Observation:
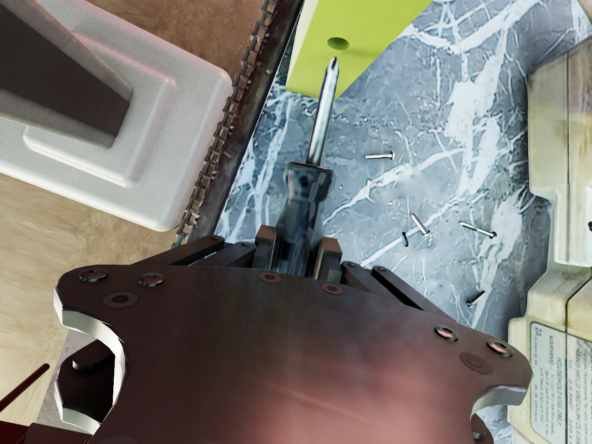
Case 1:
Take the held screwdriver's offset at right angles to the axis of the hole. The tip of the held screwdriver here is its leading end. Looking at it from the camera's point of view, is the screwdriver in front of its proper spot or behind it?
behind

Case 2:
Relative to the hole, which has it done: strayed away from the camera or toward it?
away

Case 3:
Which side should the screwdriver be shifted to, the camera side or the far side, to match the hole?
The camera side, 4.2 mm.

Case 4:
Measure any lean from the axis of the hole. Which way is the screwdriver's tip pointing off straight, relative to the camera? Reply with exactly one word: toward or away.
toward

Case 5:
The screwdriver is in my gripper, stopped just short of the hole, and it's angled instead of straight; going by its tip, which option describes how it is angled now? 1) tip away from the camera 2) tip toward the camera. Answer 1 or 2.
2
